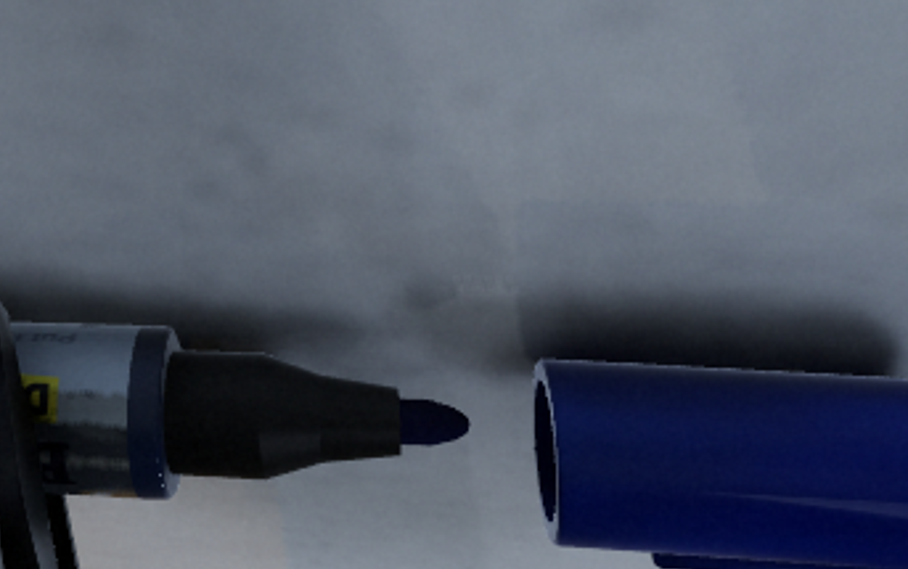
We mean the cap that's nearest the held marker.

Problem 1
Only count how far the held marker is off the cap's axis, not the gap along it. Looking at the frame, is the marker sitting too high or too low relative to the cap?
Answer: Too high

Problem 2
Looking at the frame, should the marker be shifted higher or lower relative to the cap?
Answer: Lower

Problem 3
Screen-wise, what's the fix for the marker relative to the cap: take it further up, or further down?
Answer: Take it further down on the screen.
